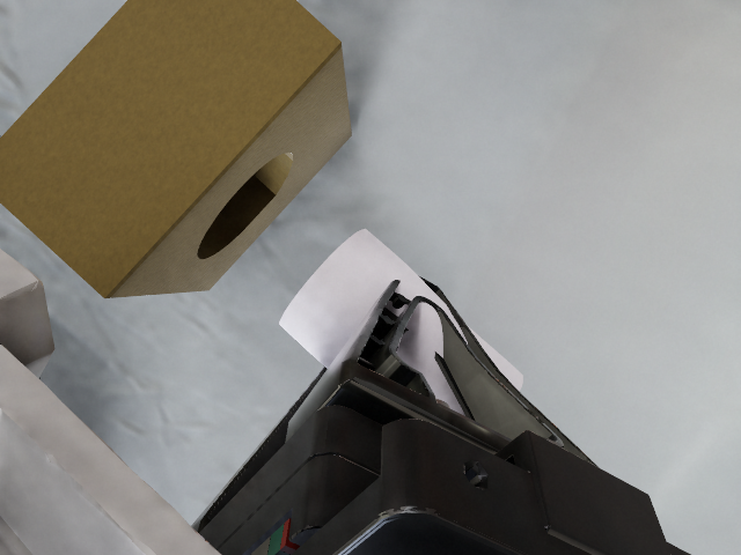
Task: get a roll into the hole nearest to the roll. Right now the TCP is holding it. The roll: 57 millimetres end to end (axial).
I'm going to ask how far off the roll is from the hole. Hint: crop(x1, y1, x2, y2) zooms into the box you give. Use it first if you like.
crop(160, 115, 600, 555)
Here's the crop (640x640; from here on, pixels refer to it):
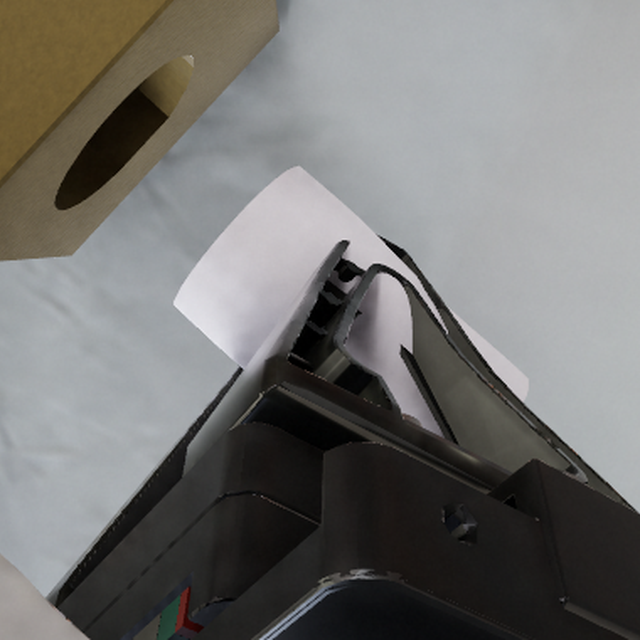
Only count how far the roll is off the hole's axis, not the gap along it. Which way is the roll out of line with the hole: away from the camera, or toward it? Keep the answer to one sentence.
It is out of line away from the camera.
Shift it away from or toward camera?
Toward
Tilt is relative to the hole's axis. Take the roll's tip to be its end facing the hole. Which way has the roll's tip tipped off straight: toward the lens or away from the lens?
Away from the lens, by 5°.
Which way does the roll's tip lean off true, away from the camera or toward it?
Away
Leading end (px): (237, 236)
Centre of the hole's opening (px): (125, 134)
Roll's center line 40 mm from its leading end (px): (396, 382)
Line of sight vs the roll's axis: 82°
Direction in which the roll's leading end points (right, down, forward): [-0.74, -0.67, 0.08]
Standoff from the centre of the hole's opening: 27.8 mm
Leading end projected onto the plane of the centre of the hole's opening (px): (128, 136)
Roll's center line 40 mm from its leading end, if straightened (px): (394, 380)
